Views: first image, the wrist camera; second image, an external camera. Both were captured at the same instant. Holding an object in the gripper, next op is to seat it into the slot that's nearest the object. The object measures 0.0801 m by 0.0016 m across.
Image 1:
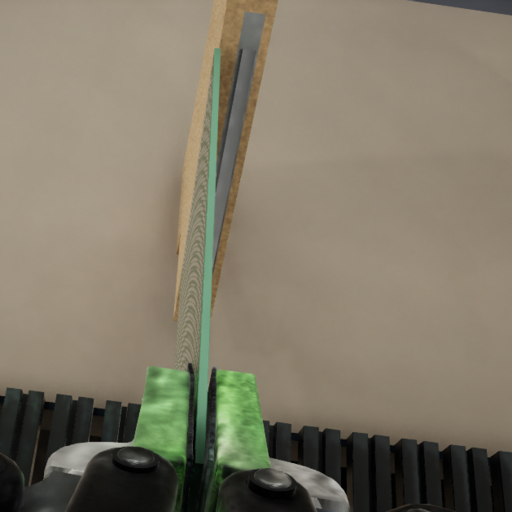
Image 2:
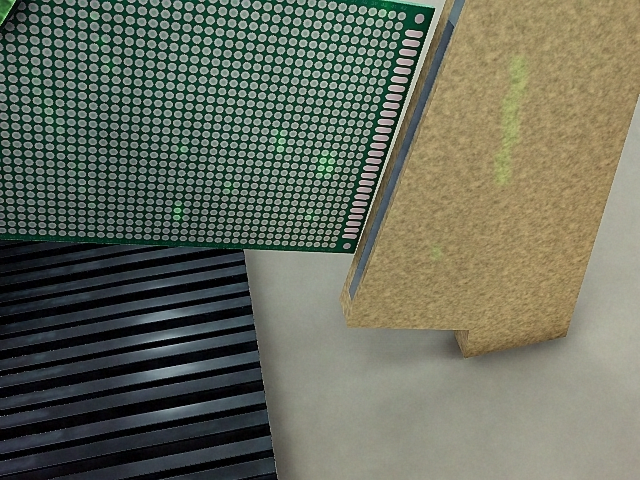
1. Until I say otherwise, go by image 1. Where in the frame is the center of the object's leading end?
(198, 174)
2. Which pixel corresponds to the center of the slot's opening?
(223, 179)
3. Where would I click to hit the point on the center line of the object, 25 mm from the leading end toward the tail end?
(195, 234)
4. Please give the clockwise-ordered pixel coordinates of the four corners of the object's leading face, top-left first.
(214, 47), (220, 48), (186, 275), (181, 274)
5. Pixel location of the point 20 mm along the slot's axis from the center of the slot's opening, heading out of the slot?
(221, 225)
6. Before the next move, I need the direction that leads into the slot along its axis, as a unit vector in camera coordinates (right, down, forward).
[0.07, -0.68, 0.73]
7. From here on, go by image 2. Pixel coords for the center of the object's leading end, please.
(389, 145)
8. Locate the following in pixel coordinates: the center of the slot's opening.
(398, 165)
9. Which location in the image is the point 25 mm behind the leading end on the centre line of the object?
(303, 137)
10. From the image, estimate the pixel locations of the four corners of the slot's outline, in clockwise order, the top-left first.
(448, 19), (454, 26), (360, 278), (357, 269)
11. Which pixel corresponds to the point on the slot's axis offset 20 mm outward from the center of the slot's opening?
(329, 158)
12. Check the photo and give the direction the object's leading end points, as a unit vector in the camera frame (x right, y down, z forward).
[0.96, 0.04, 0.29]
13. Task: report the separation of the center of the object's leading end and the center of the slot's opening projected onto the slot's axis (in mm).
1.4 mm
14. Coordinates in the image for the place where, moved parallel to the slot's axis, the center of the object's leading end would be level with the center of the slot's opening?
(393, 145)
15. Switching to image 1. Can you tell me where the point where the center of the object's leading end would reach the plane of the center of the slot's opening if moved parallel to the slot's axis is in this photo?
(198, 171)
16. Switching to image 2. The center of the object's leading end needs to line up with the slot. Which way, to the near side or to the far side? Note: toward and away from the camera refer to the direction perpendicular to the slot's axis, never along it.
Near side
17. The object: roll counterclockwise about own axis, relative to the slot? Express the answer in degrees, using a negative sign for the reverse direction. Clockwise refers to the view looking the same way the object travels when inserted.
1
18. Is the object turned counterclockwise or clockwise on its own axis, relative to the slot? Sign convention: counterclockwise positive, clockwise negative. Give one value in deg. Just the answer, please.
1
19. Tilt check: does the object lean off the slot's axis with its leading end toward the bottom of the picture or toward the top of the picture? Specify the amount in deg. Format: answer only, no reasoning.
Up, 1°
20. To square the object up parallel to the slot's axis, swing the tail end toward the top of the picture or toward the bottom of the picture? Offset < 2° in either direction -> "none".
none
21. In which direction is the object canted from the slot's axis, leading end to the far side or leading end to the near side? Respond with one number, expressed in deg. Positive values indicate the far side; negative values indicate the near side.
0
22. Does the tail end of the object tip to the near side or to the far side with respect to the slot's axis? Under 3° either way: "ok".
ok
